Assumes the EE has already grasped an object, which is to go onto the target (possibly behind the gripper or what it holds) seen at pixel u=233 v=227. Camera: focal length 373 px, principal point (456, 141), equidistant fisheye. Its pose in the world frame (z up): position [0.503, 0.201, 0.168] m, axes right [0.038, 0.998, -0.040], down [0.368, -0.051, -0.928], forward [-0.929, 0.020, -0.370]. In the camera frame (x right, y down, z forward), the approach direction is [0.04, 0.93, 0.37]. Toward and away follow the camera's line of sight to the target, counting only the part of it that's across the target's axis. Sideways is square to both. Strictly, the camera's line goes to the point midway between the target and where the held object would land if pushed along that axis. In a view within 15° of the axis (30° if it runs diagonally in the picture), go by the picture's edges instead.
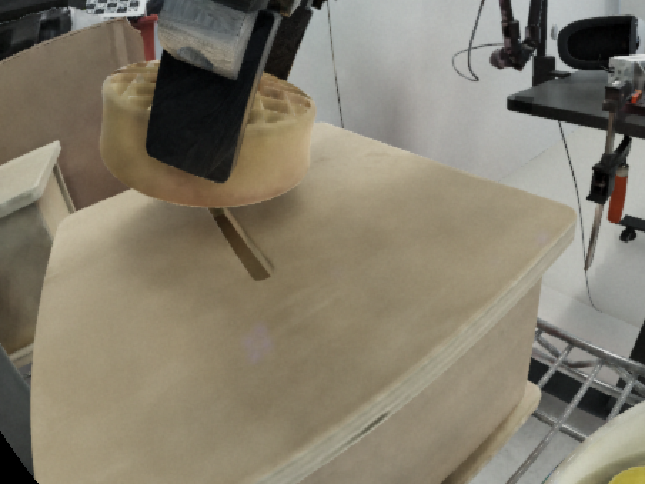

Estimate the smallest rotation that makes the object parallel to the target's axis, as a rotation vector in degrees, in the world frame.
[20, 5, 0]
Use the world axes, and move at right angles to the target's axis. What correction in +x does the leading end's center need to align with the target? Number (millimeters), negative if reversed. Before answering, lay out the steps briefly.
Move right ≈ 1.1 mm, along [-0.63, 0.77, 0.00]
Move away from the camera ≈ -18.1 mm, along [-0.77, -0.63, 0.00]
x: 1.1 × -0.63 + -18.1 × -0.77 = 13.2 mm
Final answer: +13.2
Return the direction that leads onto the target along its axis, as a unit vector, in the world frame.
[0.00, 0.00, -1.00]
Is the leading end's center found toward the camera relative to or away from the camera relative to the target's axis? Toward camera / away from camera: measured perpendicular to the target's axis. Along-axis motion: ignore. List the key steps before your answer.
Leading end at (204, 150), target at (233, 227)
Gap along the axis ≈ 20.5 mm
Pushed straight on, it lands at (221, 205)
Its miss has a component of 24.9 px away from the camera
Scale that way ≈ 1.37 px/mm
Offset = 24.9 / 1.37 = 18.2 mm
Final answer: Away
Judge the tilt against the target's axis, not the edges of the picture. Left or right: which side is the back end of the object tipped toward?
Right
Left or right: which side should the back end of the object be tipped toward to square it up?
Left
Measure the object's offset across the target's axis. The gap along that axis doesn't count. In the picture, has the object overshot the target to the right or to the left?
It has overshot to the left.
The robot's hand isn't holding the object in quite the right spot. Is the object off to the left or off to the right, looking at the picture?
It's off to the left.
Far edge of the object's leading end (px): (199, 113)
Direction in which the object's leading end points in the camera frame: [-0.30, 0.92, 0.26]
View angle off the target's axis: 62°
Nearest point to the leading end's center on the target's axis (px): (213, 167)
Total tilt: 21°
